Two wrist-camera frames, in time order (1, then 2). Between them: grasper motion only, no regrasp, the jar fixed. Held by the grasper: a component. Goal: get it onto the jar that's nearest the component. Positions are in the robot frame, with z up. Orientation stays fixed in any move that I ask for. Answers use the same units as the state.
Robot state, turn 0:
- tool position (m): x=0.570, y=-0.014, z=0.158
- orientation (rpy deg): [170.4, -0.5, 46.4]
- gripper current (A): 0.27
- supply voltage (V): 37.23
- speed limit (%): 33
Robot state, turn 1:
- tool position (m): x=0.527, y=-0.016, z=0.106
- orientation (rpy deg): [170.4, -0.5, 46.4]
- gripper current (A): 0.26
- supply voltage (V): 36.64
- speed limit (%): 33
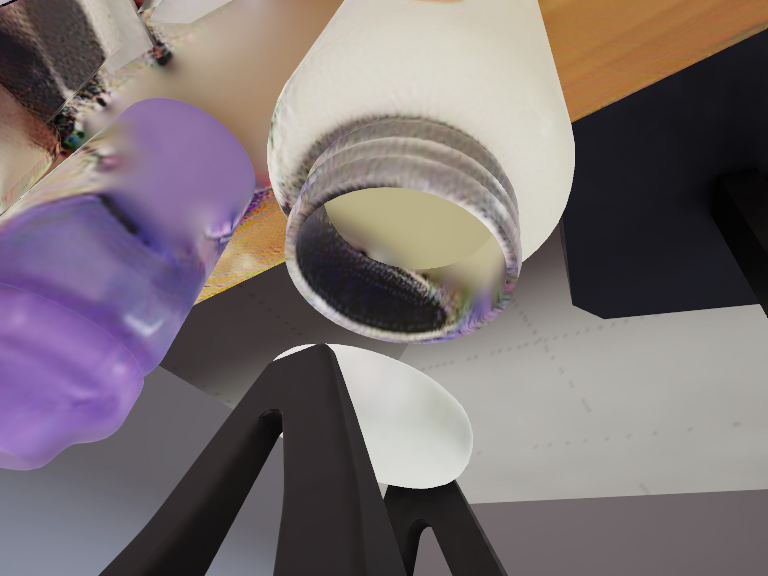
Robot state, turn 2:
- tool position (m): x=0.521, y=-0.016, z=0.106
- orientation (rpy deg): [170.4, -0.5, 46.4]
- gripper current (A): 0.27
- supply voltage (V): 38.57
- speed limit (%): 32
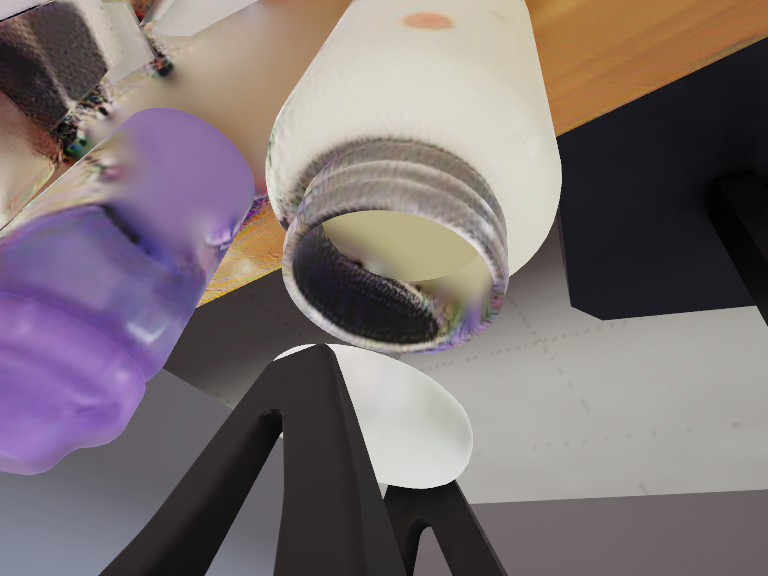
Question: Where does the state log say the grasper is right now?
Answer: x=0.521, y=-0.016, z=0.106
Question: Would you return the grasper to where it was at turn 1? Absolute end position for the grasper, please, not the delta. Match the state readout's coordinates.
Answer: x=0.527, y=-0.016, z=0.106
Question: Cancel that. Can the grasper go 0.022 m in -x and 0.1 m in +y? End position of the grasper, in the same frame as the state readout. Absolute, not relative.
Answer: x=0.499, y=0.084, z=0.106
